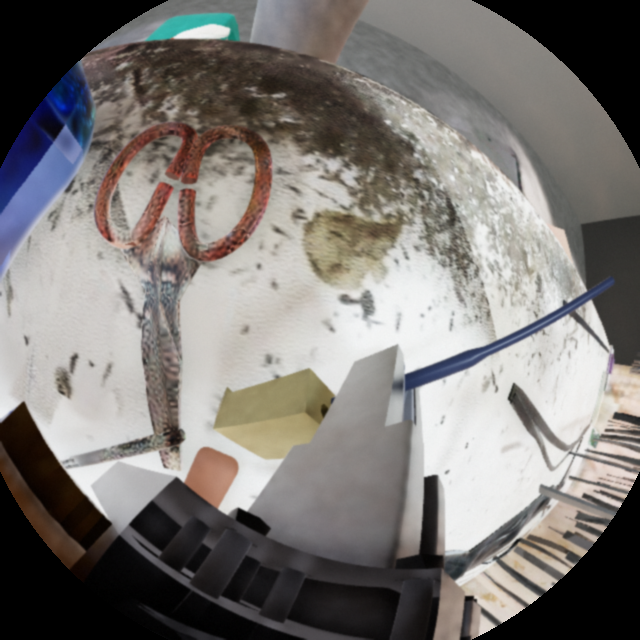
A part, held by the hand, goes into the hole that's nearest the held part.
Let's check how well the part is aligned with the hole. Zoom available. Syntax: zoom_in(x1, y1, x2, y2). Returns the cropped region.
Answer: zoom_in(280, 380, 380, 480)
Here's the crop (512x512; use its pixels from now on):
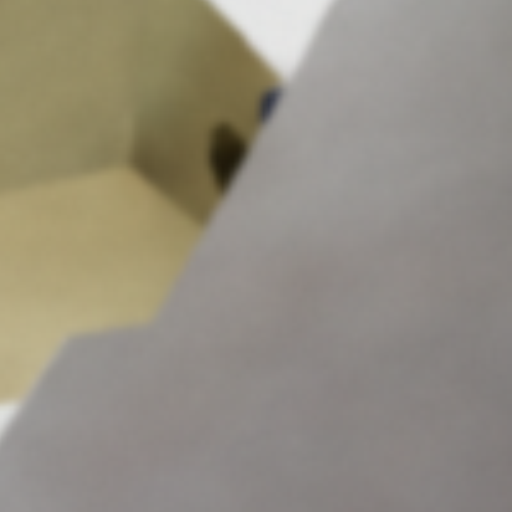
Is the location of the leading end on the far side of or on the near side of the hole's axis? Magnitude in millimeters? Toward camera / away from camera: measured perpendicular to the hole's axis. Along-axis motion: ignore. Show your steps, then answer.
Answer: Leading end at [280, 123], hole at [232, 166]
Gap along the axis ≈ 5.4 mm
Pushed straight in, it lands at [211, 141]
Its miss has a component of 14.8 px to the near side
Scale that way ≈ 6.61 px/mm
Offset = 14.8 / 6.61 = 2.2 mm
So: near side, 2.2 mm
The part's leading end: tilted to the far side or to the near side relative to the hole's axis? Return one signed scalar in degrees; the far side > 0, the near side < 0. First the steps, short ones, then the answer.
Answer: If it were straight, the part would be seen about 66° from end-on
It's seen about 59° from end-on
Its back end leans 66 - 59 = 7° to the near side, so its leading end points to the far side
So: 7
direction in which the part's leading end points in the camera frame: [-0.80, 0.39, 0.45]
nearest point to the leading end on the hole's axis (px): [301, 149]
